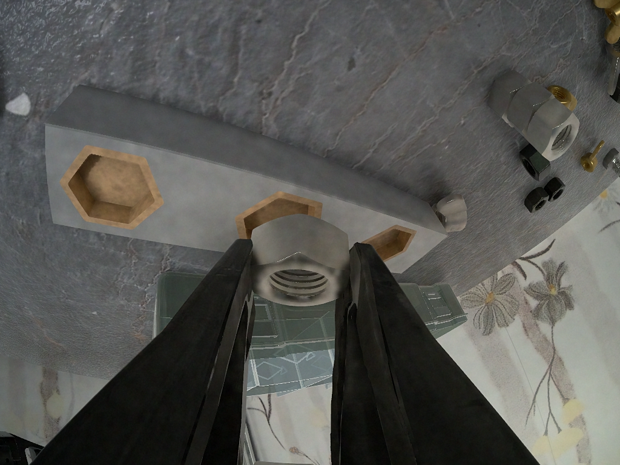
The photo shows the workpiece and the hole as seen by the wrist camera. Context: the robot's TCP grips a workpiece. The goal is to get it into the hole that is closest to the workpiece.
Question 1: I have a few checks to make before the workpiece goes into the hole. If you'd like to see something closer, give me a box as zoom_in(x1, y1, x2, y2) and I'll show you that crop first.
zoom_in(140, 50, 430, 340)
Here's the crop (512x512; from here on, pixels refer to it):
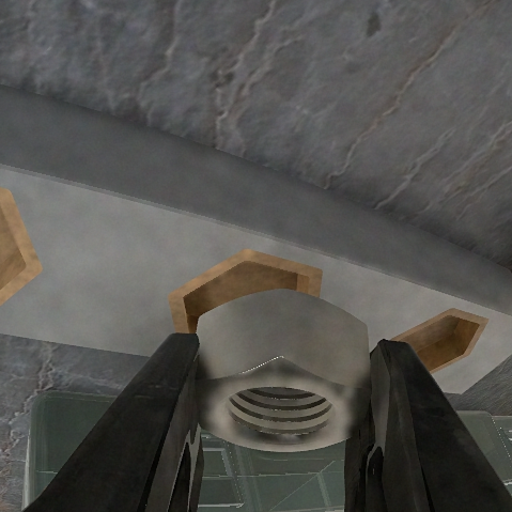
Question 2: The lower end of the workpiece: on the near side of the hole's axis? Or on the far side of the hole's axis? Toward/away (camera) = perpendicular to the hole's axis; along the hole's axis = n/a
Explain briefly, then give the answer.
Leading end at [282, 341], hole at [247, 310]
Gap along the axis ≈ 21.3 mm
Pushed straight in, it lands at [254, 245]
Its miss has a component of 61.4 px to the near side
Scale that way ≈ 3.52 px/mm
Offset = 61.4 / 3.52 = 17.4 mm
So: Near side
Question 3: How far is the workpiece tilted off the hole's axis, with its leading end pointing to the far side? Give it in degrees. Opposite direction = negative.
3
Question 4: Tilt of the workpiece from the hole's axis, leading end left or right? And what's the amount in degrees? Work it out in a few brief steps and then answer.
Leading end at [282, 341]
10 mm back along its center line: [279, 400]
If it were straight, that would be at [299, 399]
The difference has a component of 19.6 px left
At about 7.23 px/mm, that's 19.6 / 7.23 = 2.7 mm
Its tail end leans asin(2.7 / 10) = 16° that way, so its leading end points right
So: Right, 16°
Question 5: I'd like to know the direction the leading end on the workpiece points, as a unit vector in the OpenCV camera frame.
[0.02, -0.79, 0.62]
